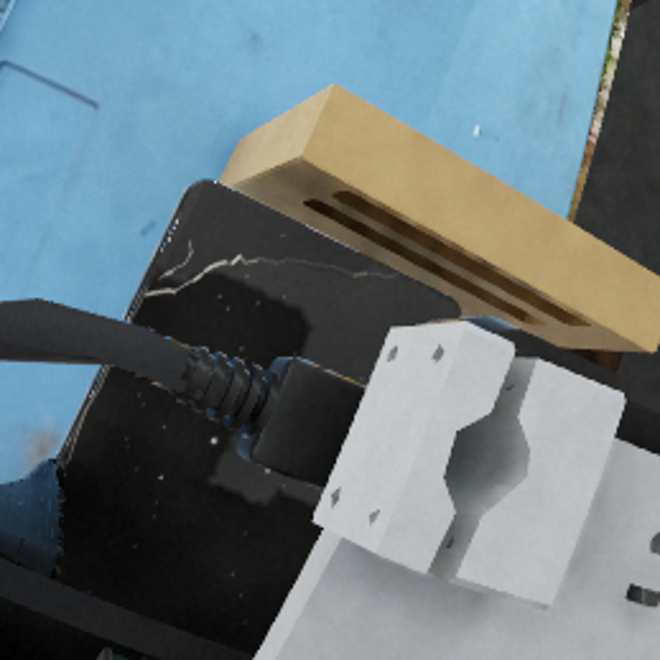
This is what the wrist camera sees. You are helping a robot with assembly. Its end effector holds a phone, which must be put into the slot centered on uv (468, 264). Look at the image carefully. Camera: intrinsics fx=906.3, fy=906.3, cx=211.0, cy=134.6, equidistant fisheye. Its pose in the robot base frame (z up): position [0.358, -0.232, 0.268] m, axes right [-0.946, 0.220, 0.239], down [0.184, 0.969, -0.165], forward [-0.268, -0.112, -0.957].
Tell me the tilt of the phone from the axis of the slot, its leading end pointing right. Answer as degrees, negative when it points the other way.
0

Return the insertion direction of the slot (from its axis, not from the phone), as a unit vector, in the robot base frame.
[-0.63, -0.77, 0.00]

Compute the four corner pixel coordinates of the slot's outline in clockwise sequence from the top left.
[328, 194], [346, 189], [594, 326], [568, 326]

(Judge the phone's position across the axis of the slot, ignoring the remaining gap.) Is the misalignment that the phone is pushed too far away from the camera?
No

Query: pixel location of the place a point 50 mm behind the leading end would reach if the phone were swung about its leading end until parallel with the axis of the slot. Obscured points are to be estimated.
[245, 434]

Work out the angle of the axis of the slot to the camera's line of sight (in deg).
76 degrees

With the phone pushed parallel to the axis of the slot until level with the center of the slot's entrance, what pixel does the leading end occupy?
[352, 202]

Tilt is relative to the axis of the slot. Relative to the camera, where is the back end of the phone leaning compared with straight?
Away from the camera

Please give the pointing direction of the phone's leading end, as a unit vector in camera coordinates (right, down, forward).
[0.43, -0.89, 0.18]

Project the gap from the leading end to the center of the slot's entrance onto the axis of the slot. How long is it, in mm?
10.1 mm

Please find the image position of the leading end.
[335, 240]

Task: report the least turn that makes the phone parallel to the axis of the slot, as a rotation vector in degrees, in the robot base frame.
[3, -3, -1]

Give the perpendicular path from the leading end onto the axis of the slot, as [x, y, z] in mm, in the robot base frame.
[-26.3, 21.6, 1.5]
